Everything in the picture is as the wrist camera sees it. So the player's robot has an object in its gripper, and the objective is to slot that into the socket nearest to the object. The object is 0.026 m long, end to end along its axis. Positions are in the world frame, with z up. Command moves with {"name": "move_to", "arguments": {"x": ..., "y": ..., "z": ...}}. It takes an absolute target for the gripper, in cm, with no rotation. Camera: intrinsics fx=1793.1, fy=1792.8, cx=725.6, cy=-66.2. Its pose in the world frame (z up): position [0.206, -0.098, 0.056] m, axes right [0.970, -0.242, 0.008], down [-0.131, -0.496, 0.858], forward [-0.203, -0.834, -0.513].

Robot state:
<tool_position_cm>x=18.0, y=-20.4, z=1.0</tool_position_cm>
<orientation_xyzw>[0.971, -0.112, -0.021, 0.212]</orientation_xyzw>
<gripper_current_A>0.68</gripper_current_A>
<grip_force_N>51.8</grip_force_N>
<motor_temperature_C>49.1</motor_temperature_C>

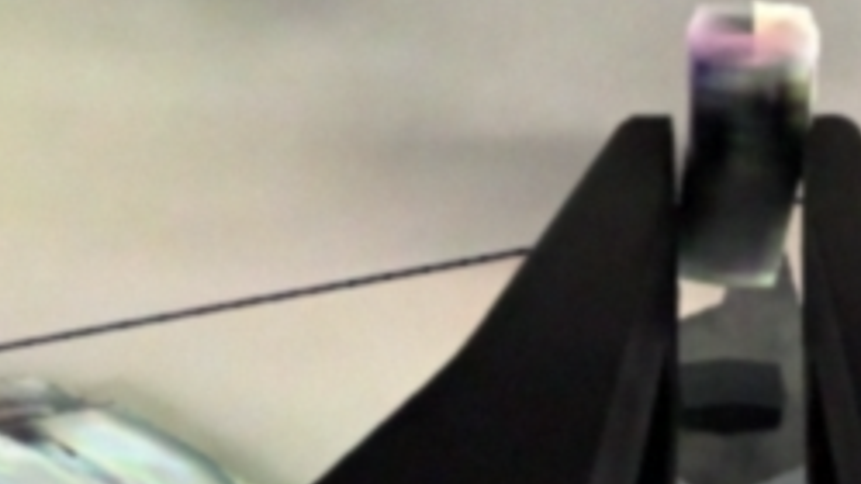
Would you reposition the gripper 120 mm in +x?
{"name": "move_to", "arguments": {"x": 30.0, "y": -20.4, "z": 1.0}}
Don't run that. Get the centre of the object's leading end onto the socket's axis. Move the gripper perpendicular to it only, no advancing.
{"name": "move_to", "arguments": {"x": 18.0, "y": -20.4, "z": 1.7}}
